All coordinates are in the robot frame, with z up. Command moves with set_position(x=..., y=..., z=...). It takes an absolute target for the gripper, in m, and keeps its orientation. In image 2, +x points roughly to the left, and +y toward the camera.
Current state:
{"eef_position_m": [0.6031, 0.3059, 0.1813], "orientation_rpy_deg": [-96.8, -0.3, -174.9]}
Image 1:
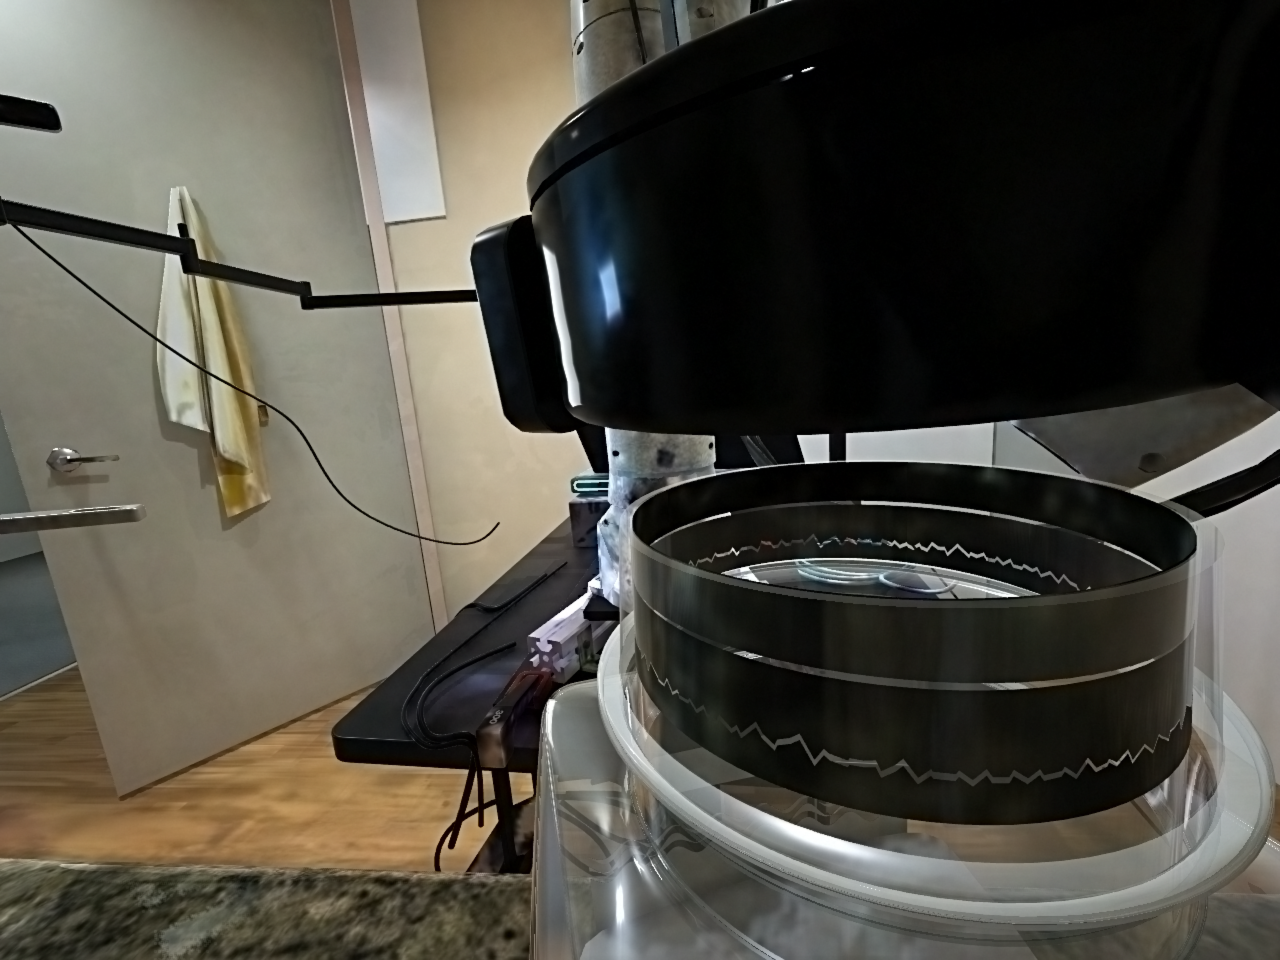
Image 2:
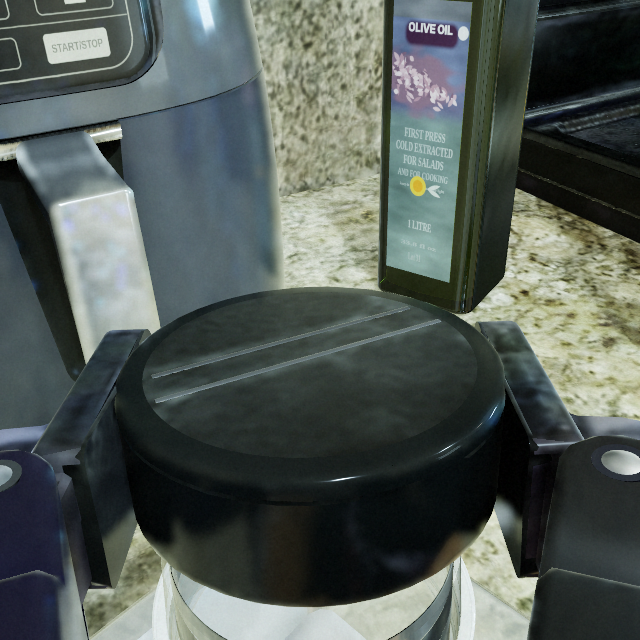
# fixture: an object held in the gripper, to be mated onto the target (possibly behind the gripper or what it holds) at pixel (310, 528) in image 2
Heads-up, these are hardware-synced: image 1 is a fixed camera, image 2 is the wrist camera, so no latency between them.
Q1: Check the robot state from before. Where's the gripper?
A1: [0.6031, 0.3059, 0.1813]
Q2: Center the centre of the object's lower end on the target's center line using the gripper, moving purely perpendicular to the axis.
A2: set_position(x=0.6041, y=0.3061, z=0.1813)
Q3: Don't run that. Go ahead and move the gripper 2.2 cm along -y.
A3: set_position(x=0.6031, y=0.2839, z=0.1813)
